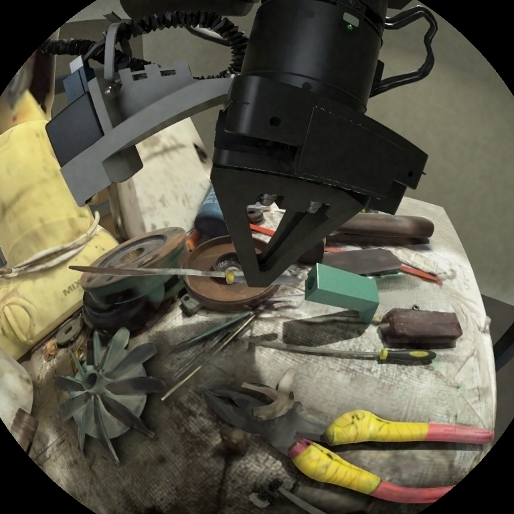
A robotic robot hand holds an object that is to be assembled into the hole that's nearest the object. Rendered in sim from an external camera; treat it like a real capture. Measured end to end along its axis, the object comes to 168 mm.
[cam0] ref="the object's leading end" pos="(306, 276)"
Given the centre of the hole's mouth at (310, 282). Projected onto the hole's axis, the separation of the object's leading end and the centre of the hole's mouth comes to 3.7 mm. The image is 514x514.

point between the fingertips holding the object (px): (254, 280)
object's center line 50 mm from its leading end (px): (234, 276)
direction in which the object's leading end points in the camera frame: [0.97, 0.03, 0.25]
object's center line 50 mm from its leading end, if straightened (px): (236, 257)
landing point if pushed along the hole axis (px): (311, 277)
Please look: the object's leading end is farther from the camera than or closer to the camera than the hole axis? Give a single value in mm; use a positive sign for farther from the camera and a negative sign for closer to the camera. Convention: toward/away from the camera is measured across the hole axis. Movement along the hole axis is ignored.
1.3
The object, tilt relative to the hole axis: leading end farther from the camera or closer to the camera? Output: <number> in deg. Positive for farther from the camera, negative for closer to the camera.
6
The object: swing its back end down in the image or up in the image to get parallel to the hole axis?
up
